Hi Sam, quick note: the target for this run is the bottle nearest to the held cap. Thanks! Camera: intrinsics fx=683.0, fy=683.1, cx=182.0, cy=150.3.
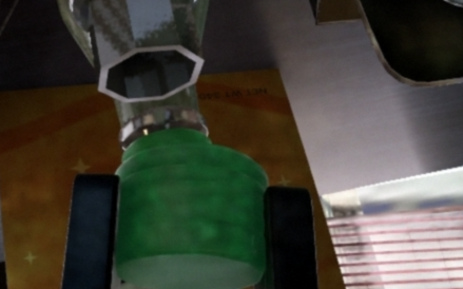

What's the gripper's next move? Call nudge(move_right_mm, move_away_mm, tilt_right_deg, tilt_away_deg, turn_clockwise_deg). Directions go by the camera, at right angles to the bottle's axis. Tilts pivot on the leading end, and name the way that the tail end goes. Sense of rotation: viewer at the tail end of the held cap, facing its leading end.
nudge(-3.5, 2.4, 12, 3, 0)
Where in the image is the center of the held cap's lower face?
(191, 171)
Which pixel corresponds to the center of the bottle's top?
(150, 75)
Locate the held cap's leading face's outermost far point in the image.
(195, 199)
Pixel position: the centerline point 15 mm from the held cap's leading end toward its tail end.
(189, 256)
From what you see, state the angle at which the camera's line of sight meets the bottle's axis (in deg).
60 degrees
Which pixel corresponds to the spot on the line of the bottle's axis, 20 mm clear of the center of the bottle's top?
(170, 173)
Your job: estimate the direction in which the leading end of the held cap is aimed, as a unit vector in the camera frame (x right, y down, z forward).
[0.03, -0.90, 0.43]
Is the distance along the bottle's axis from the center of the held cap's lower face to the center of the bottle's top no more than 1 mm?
No
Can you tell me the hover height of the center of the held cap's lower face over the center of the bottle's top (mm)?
21 mm
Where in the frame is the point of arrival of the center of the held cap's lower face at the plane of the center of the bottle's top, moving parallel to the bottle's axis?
(168, 65)
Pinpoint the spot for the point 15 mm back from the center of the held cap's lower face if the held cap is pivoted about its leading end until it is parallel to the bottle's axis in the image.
(209, 255)
